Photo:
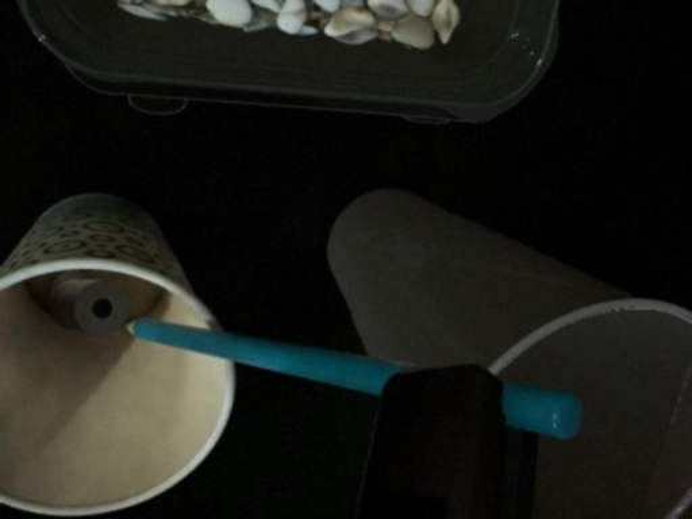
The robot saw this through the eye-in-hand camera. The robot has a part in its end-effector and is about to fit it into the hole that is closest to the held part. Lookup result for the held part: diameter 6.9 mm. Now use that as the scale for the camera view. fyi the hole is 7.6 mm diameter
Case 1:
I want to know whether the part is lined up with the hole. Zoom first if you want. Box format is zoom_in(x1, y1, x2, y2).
zoom_in(40, 230, 180, 370)
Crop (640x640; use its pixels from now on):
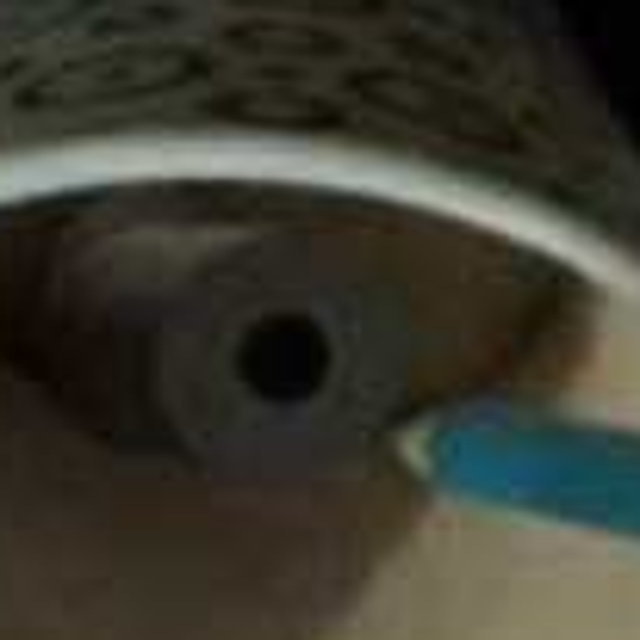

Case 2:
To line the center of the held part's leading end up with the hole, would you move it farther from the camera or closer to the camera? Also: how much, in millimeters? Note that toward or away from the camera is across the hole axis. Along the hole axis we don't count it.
farther, 2 mm

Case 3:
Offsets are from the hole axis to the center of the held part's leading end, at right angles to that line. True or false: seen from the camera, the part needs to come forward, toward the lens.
False

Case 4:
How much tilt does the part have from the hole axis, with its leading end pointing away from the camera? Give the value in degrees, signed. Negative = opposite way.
0.6

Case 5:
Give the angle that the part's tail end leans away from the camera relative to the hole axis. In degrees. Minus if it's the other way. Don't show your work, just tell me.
-0.6
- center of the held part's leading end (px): [396, 435]
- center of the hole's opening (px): [284, 358]
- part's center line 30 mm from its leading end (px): [561, 468]
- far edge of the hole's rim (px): [328, 364]
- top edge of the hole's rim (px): [292, 313]
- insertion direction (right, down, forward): [-0.63, 0.01, 0.78]
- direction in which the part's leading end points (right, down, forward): [-0.62, 0.00, 0.79]
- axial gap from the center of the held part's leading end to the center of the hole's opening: 33 mm
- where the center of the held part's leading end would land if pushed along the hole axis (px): [244, 410]
